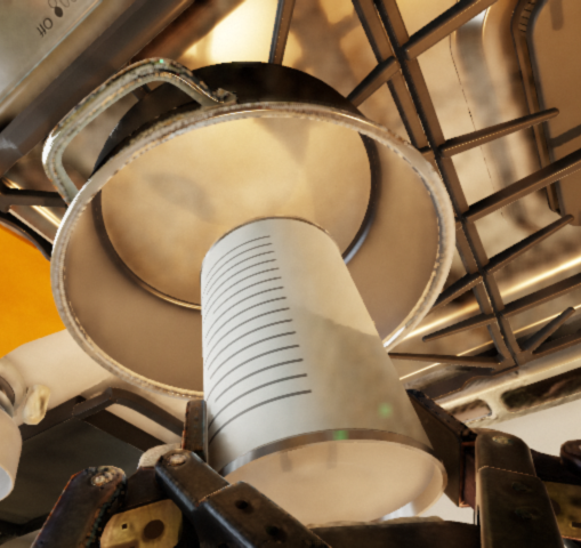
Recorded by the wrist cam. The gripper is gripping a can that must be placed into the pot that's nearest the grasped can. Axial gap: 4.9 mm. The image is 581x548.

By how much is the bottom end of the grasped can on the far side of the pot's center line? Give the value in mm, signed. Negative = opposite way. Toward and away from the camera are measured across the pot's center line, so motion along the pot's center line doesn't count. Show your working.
Leading end at (270, 275), pot at (254, 300)
Gap along the axis ≈ 4.9 mm
Pushed straight in, it lands at (268, 269)
Its miss has a component of 27.5 px to the near side
Scale that way ≈ 1.29 px/mm
Offset = 27.5 / 1.29 = 21.3 mm
Answer: -21.3
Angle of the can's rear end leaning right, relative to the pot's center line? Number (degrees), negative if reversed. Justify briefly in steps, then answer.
Leading end at (270, 275)
50 mm back along its center line: (287, 348)
If it were straight, that would be at (289, 352)
The difference has a component of 1.5 px left
At about 2.34 px/mm, that's 1.5 / 2.34 = 0.6 mm
Its rear end leans asin(0.6 / 50) = 1° that way, so its leading end points right
Answer: -1
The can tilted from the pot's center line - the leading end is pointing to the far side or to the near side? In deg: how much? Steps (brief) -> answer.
If it were straight, the can would be seen about 44° from end-on
It's seen about 40° from end-on
Its rear end leans 44 - 40 = 4° to the near side, so its leading end points to the far side
Answer: 4° to the far side
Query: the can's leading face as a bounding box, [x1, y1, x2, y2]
[199, 213, 341, 325]
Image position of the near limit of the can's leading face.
(258, 216)
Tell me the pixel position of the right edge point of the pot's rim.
(444, 260)
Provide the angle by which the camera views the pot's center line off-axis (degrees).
47
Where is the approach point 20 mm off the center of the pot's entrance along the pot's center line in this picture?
(259, 327)
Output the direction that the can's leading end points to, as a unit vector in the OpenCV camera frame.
[-0.04, -0.62, 0.78]
